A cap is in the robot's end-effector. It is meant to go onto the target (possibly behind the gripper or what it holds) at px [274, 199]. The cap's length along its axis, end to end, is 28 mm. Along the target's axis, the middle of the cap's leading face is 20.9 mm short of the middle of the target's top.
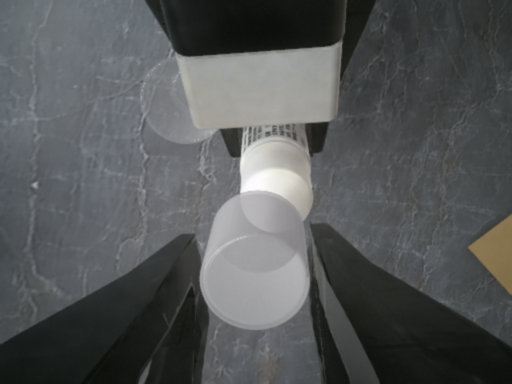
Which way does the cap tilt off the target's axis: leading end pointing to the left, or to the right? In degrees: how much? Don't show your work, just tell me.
0°

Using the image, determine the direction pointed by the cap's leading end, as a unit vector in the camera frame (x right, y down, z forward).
[0.03, -0.34, 0.94]

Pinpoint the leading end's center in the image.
(258, 233)

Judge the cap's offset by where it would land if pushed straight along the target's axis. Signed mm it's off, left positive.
4.2 mm

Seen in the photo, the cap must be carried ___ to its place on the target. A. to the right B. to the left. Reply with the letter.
A

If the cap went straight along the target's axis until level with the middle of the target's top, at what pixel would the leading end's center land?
(260, 205)

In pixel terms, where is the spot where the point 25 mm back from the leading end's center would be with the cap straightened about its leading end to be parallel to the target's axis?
(254, 279)

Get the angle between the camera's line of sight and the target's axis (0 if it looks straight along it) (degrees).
21°

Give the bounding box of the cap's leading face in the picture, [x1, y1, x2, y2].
[212, 190, 304, 274]

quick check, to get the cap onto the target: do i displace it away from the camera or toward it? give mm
toward the camera, 2.3 mm

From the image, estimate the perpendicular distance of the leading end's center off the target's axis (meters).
0.0048 m
